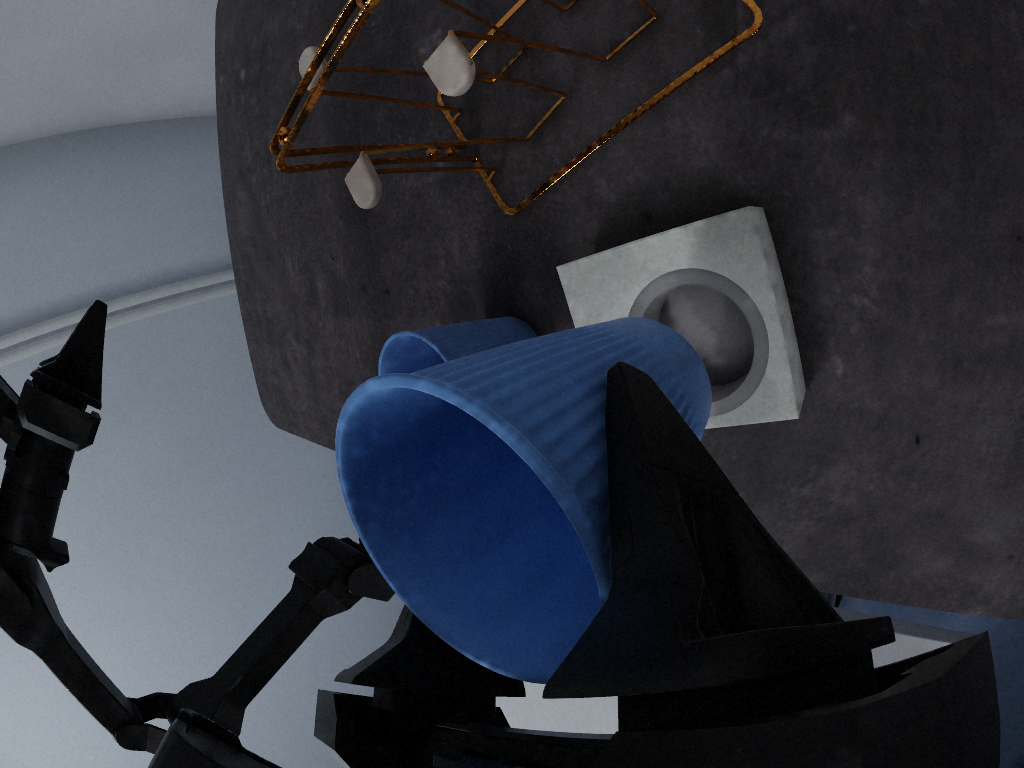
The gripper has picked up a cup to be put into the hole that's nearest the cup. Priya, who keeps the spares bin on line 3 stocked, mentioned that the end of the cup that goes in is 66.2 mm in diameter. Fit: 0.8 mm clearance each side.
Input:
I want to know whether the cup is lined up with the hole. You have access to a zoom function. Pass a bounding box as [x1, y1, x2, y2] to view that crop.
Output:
[370, 180, 900, 710]
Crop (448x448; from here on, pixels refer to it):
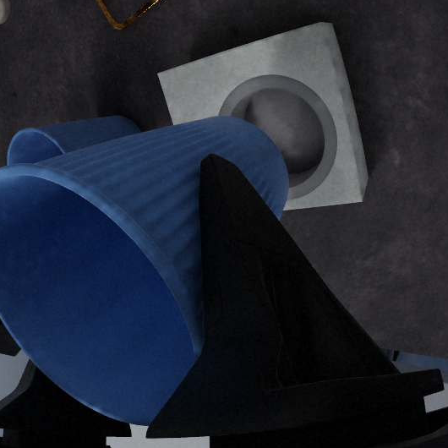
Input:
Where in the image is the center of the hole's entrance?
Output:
(274, 139)
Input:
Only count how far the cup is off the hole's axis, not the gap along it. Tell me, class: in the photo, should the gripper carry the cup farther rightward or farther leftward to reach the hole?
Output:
It should carry it farther leftward.
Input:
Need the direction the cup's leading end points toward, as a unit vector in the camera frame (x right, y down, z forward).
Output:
[0.60, -0.33, 0.72]
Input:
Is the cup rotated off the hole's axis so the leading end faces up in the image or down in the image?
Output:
Up
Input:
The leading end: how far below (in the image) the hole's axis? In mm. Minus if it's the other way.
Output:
-5.0
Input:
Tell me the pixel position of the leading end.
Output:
(229, 177)
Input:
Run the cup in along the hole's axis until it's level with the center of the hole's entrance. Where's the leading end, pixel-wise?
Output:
(280, 133)
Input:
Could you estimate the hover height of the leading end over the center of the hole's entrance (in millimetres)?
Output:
87.1 mm
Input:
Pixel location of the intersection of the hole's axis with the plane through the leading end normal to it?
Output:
(220, 184)
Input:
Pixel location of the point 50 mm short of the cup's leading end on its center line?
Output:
(175, 223)
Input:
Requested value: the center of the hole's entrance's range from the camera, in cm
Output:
27.3 cm
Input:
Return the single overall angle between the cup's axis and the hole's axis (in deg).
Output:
2°
